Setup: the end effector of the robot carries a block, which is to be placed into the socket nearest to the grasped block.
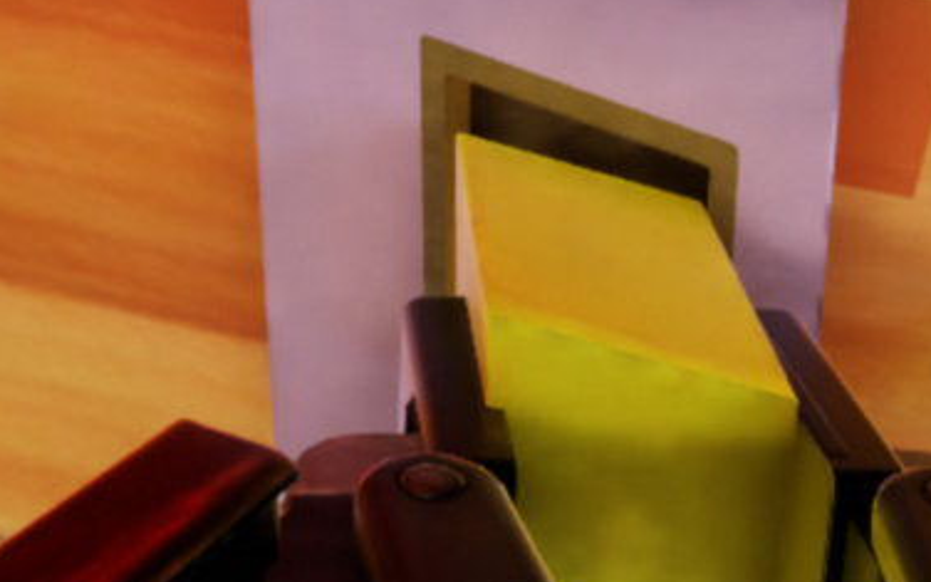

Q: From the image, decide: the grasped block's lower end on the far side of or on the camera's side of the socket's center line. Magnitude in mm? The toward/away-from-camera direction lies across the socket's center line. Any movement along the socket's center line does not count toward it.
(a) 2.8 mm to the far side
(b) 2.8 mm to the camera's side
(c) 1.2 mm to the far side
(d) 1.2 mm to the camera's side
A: a
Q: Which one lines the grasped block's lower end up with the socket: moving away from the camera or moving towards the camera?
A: towards
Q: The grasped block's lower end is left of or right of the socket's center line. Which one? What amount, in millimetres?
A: right, 1.1 mm
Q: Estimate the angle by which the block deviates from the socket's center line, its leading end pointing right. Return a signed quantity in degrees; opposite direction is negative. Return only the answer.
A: -12.4
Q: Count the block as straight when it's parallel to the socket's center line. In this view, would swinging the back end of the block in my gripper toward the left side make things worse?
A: No
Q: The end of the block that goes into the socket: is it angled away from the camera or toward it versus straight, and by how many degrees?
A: Away from the camera, 4.0°
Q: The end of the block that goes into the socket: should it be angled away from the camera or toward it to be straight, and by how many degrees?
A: Toward the camera, 4.0°
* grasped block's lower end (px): (575, 320)
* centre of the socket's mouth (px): (573, 278)
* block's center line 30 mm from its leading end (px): (619, 480)
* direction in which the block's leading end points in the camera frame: [0.04, -0.31, 0.95]
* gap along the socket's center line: 4.0 mm
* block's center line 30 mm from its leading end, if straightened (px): (548, 487)
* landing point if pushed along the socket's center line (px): (579, 301)
